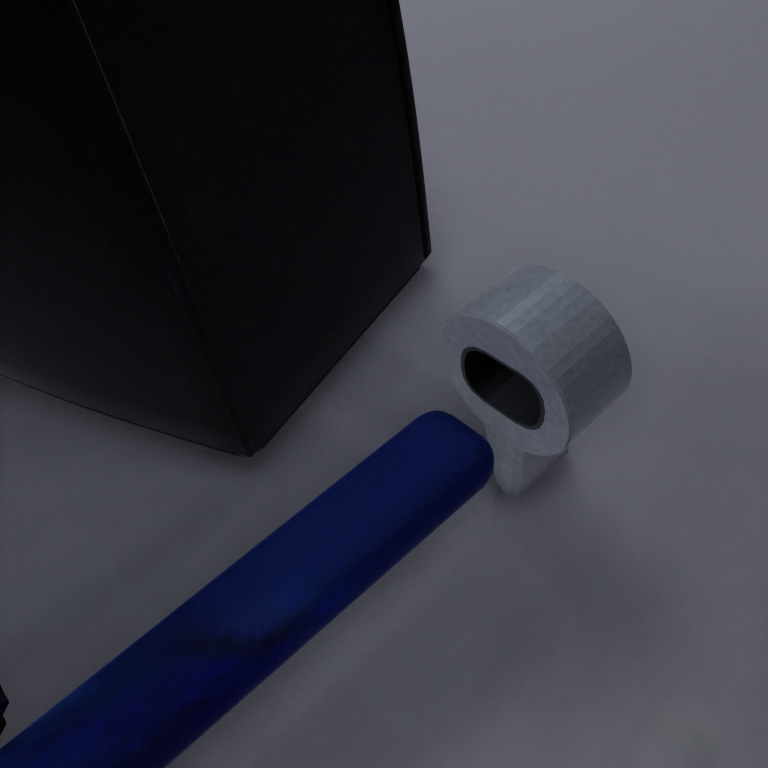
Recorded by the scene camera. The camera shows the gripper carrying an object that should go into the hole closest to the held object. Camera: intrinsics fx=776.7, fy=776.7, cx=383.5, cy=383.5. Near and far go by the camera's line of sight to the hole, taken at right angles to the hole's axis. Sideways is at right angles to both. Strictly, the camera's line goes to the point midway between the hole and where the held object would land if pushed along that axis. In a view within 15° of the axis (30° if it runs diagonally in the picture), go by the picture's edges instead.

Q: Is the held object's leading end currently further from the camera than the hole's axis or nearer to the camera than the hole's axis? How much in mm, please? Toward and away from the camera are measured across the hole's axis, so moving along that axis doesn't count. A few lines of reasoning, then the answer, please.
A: Leading end at [470, 435], hole at [500, 388]
Gap along the axis ≈ 8.8 mm
Pushed straight in, it lands at [501, 408]
Its miss has a component of 13.3 px further from the camera
Scale that way ≈ 2.38 px/mm
Offset = 13.3 / 2.38 = 5.6 mm
=> further, 5.6 mm
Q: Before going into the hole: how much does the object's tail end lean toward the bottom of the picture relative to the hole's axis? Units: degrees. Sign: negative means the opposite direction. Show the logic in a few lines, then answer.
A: Leading end at [470, 435]
50 mm back along its center line: [266, 605]
If it were straight, that would be at [269, 609]
The difference has a component of 4.4 px toward the top of the picture
At about 5.9 px/mm, that's 4.4 / 5.9 = 0.7 mm
Its tail end leans asin(0.7 / 50) = 1° that way, so its leading end points toward the bottom of the picture
=> -1
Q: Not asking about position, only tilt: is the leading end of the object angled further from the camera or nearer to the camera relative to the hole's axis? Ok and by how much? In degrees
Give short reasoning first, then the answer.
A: If it were straight, the object would be seen about 66° from end-on
It's seen about 65° from end-on
Its tail end leans 66 - 65 = 1° nearer to the camera, so its leading end points further from the camera
=> further, 1°
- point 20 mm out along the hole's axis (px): [427, 450]
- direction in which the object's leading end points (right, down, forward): [0.74, -0.56, 0.38]
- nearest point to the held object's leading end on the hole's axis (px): [469, 414]
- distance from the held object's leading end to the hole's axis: 6.4 mm
